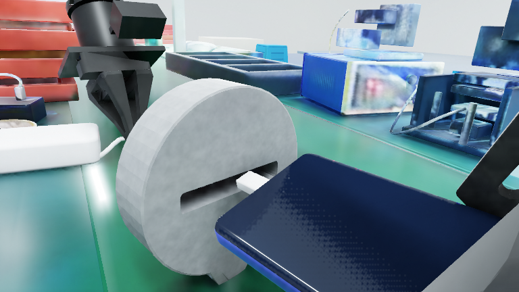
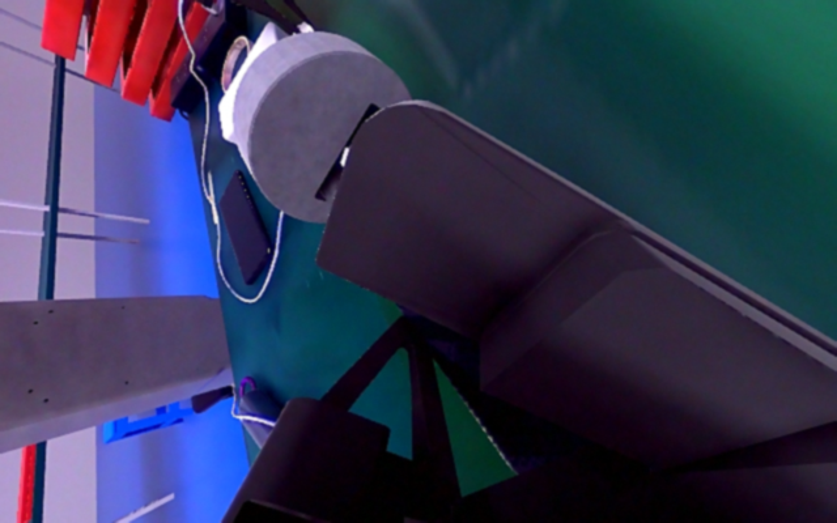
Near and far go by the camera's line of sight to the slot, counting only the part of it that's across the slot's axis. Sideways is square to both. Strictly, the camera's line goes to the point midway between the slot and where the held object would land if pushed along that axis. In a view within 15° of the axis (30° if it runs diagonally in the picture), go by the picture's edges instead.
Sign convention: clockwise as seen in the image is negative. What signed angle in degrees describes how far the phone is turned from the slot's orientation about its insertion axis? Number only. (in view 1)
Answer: 15
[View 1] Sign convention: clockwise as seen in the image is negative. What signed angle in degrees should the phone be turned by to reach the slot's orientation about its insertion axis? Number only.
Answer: -15
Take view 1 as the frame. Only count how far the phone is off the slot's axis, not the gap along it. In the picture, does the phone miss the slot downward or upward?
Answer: It misses upward in the picture.
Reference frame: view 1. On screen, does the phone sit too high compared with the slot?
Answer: Yes
